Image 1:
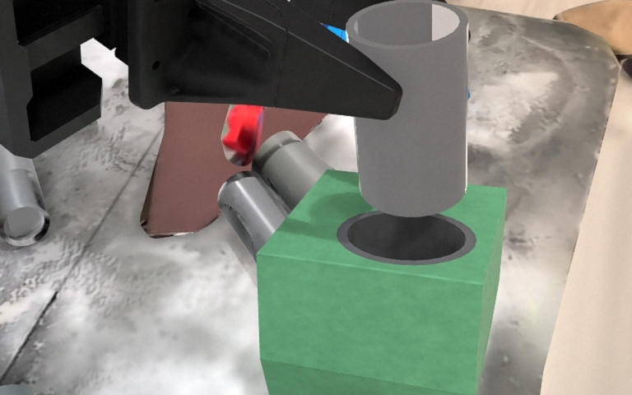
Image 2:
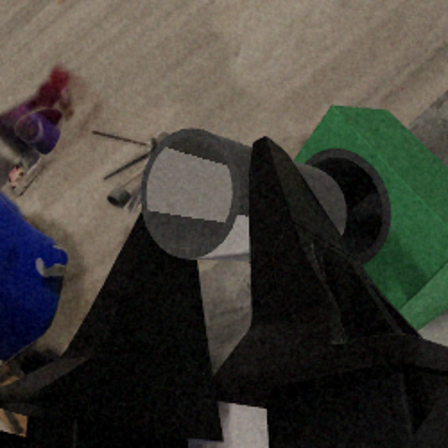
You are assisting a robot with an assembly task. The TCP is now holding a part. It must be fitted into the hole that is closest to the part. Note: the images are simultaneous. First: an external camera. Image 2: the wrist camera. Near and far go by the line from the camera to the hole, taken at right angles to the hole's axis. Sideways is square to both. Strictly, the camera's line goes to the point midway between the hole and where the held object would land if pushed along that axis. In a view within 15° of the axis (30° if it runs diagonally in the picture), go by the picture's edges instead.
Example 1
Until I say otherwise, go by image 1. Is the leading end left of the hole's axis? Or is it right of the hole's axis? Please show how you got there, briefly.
Leading end at (412, 185), hole at (406, 234)
Gap along the axis ≈ 17.2 mm
Pushed straight in, it lands at (410, 233)
Its miss has a component of 4.6 px right
Scale that way ≈ 3.02 px/mm
Offset = 4.6 / 3.02 = 1.5 mm
Answer: right
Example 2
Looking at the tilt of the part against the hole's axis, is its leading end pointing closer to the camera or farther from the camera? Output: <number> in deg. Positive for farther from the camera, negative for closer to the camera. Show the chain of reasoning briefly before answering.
If it were straight, the part would be seen about 68° from end-on
It's seen about 53° from end-on
Its back end leans 68 - 53 = 15° closer to the camera, so its leading end points farther from the camera
Answer: 15
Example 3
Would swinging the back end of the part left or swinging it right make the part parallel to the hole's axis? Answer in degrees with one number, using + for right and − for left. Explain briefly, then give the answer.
Leading end at (412, 185)
50 mm back along its center line: (407, 47)
If it were straight, that would be at (419, 32)
The difference has a component of 11.4 px left
At about 3.4 px/mm, that's 11.4 / 3.4 = 3.4 mm
Its back end leans asin(3.4 / 50) = 4° that way, so its leading end points right
Answer: 4
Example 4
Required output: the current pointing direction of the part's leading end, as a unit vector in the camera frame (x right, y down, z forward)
[0.10, 0.79, 0.60]
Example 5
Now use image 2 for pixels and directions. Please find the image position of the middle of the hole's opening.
(337, 208)
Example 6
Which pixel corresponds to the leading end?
(301, 213)
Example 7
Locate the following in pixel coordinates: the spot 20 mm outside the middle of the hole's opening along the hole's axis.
(300, 213)
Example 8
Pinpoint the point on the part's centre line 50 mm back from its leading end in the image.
(205, 196)
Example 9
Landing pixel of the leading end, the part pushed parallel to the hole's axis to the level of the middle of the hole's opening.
(333, 208)
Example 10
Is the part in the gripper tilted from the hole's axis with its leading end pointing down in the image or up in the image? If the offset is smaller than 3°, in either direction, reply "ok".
down
